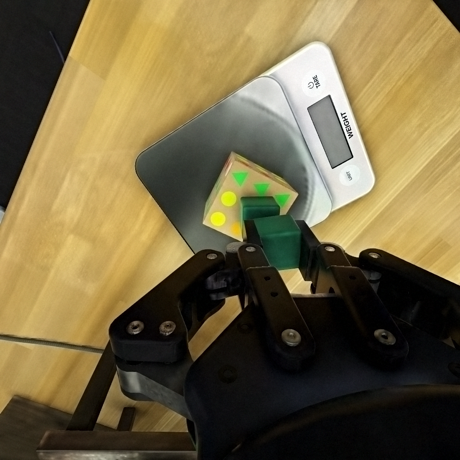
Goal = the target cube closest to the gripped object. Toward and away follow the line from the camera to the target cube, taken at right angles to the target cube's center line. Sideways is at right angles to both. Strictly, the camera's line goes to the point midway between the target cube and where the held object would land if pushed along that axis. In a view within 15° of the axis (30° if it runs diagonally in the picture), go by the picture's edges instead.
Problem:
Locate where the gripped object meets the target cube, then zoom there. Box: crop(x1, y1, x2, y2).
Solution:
crop(210, 170, 320, 280)
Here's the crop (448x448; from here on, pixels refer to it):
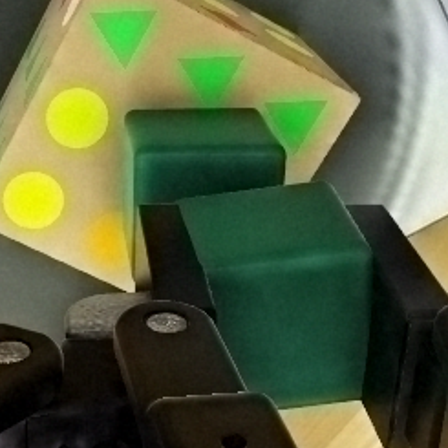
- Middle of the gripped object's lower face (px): (254, 258)
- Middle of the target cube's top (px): (208, 220)
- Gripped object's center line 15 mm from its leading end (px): (271, 302)
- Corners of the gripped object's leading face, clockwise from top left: (168, 196), (330, 175), (335, 316), (183, 335)
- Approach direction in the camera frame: [-0.04, -0.40, 0.92]
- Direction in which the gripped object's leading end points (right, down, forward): [-0.02, -0.43, 0.90]
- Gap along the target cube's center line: 0.0105 m
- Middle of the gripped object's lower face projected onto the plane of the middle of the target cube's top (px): (243, 233)
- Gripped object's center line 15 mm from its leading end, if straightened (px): (272, 299)
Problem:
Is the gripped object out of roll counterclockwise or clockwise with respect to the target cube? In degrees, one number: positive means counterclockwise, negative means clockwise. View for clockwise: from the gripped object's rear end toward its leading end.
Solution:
8
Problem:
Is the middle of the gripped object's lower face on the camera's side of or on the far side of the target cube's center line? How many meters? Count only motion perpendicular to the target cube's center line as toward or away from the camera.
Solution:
0.0045 m to the far side
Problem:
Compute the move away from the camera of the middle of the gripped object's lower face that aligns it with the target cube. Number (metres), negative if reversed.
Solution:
-0.0045
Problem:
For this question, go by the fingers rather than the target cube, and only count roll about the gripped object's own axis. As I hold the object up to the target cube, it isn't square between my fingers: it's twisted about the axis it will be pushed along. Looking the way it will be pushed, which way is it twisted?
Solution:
Counterclockwise
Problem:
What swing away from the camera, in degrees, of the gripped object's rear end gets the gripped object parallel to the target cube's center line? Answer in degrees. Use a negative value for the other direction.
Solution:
-2
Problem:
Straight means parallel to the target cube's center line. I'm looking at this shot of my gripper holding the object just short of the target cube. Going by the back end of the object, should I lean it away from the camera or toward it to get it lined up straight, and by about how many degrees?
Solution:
Toward the camera, 2°
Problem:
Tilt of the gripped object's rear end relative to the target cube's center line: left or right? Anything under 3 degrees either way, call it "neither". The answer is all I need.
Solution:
neither
